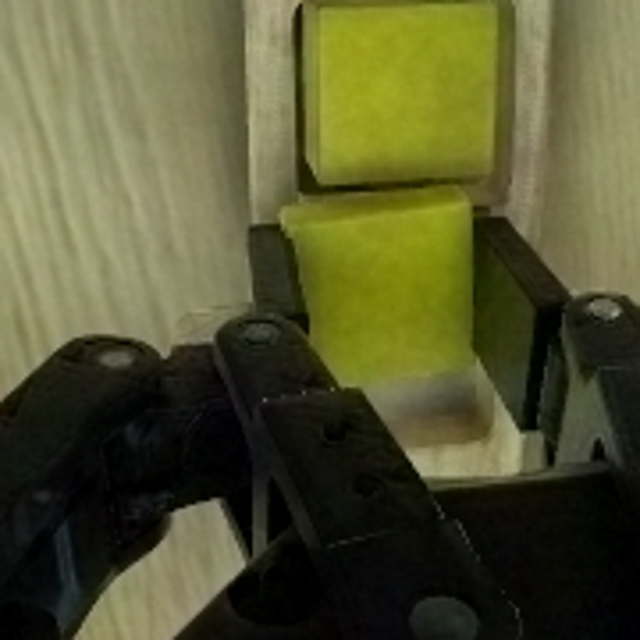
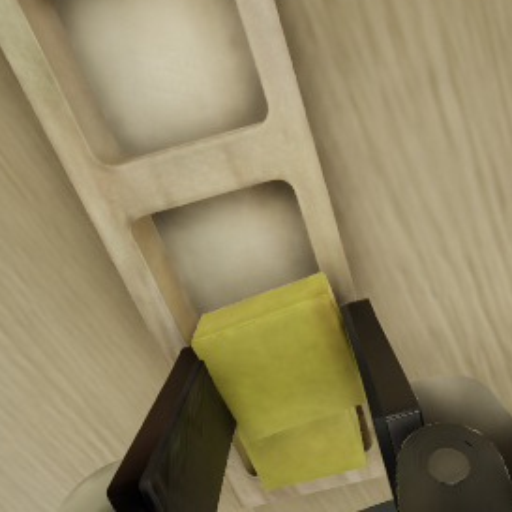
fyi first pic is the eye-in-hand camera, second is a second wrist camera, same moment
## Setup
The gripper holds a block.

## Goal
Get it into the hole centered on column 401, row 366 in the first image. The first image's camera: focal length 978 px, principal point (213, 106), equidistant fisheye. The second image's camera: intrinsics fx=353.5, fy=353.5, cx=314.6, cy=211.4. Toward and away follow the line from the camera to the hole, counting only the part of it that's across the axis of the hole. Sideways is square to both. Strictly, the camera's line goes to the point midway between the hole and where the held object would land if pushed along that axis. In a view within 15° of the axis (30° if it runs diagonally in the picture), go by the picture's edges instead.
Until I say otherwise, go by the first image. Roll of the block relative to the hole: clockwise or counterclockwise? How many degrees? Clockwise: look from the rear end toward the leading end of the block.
5° counterclockwise

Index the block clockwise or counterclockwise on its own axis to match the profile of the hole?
Clockwise

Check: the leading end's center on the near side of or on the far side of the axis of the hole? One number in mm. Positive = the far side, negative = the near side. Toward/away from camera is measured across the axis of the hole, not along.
-21

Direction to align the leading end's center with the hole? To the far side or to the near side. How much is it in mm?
21 mm to the far side

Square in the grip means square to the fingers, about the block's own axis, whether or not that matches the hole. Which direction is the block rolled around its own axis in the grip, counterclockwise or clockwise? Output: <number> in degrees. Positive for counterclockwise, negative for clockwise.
5

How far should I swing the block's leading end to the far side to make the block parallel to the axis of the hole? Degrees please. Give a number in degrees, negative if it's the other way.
-1

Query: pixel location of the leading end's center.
(374, 277)

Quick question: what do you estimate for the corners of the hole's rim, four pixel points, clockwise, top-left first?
(298, 279), (507, 264), (492, 440), (298, 459)

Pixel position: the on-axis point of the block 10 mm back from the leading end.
(385, 299)

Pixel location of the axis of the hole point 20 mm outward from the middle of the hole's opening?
(427, 418)

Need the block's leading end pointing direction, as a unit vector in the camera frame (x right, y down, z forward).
[-0.03, -0.21, 0.98]

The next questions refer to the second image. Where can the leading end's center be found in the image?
(285, 342)

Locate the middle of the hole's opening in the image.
(235, 270)

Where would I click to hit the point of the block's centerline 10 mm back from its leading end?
(285, 372)

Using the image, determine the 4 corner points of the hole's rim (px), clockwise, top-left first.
(124, 220), (290, 174), (333, 315), (188, 352)

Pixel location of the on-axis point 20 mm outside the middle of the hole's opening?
(218, 321)

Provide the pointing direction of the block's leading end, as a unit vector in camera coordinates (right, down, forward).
[-0.07, -0.32, 0.94]

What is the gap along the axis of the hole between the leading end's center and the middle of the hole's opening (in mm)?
4

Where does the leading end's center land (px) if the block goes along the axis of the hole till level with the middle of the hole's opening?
(286, 331)

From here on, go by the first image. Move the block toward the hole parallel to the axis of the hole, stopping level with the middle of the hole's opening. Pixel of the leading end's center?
(369, 268)

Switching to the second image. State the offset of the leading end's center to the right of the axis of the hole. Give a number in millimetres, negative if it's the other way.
15

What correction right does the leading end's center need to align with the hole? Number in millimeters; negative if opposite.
-15
